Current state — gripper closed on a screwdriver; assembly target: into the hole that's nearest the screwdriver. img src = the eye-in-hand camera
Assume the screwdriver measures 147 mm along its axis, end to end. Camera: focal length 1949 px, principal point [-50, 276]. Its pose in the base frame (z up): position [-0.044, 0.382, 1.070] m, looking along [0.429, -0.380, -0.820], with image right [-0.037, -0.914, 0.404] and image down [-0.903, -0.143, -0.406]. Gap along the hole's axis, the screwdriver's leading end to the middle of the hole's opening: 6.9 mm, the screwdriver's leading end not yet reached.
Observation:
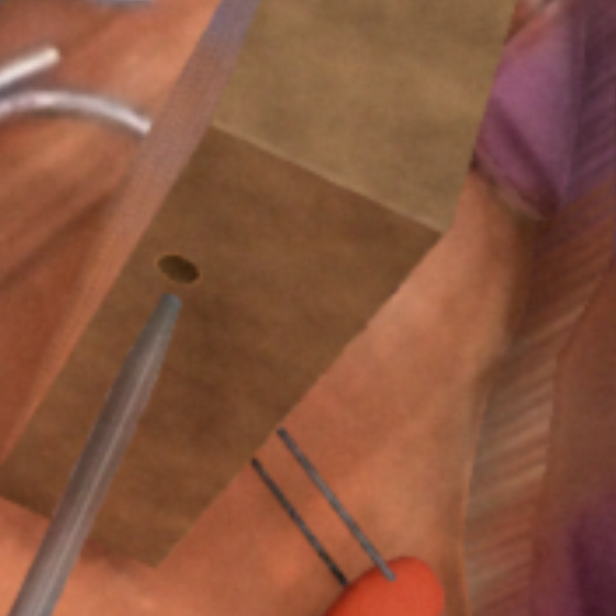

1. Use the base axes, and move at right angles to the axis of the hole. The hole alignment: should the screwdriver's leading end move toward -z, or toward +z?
-z
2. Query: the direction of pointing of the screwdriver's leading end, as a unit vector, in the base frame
[0.90, -0.40, 0.18]
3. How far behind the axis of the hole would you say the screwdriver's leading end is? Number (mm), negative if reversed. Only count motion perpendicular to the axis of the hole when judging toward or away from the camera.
-3
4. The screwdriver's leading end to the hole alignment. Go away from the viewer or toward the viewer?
Away
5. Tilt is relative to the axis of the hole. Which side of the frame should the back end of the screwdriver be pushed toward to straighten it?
Right
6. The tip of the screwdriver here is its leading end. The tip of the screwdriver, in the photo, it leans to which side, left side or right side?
right
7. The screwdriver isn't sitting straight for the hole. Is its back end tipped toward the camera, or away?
Away
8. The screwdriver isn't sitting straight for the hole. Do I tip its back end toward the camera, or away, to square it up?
Toward
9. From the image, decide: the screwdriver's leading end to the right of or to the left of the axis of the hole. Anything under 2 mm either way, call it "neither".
neither
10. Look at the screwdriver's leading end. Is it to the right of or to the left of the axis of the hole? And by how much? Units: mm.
1 mm right
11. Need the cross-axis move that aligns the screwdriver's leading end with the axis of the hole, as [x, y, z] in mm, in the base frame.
[-0.2, -0.5, -3.4]
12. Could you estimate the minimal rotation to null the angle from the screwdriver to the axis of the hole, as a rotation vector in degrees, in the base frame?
[4, 9, -1]
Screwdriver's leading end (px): [171, 299]
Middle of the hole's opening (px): [178, 269]
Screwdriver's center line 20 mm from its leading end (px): [106, 446]
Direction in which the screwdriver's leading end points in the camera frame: [0.41, -0.82, 0.39]
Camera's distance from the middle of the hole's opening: 23.5 cm
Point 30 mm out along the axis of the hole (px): [99, 472]
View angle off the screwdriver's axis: 65°
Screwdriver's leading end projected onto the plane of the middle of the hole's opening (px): [188, 254]
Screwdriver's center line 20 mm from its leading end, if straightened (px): [118, 436]
